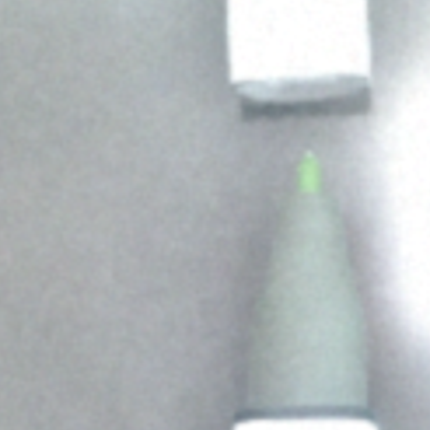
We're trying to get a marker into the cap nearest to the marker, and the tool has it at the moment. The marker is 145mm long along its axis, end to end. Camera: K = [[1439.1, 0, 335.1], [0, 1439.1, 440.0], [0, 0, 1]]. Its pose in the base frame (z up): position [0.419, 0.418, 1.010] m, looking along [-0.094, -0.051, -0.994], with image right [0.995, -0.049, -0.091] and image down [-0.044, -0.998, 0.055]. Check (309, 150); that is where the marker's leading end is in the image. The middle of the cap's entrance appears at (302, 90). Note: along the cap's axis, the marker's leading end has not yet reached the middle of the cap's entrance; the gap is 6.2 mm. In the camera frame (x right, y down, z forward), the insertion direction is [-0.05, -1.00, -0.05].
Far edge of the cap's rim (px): (303, 101)
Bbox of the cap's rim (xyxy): [243, 78, 361, 102]
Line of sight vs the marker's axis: 66°
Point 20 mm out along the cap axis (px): (311, 281)
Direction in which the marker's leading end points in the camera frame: [0.00, -0.98, 0.22]
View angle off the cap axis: 79°
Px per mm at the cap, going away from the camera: 1.8
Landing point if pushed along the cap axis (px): (306, 91)
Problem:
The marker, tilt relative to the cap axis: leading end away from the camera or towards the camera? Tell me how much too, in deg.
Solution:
Away, 16°
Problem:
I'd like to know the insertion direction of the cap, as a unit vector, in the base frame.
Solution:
[0.00, 1.00, 0.00]
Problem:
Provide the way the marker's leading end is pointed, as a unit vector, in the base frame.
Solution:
[0.02, 0.96, -0.27]
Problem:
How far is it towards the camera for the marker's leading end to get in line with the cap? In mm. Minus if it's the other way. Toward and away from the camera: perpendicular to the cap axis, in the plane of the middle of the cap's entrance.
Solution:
+0.4
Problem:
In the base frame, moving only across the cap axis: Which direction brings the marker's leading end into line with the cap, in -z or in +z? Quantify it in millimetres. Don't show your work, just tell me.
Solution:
+z, 0.5 mm
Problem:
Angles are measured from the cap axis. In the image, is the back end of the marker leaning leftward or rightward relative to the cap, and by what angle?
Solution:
Leftward, 3°
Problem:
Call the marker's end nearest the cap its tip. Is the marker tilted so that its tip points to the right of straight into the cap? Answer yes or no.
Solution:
yes
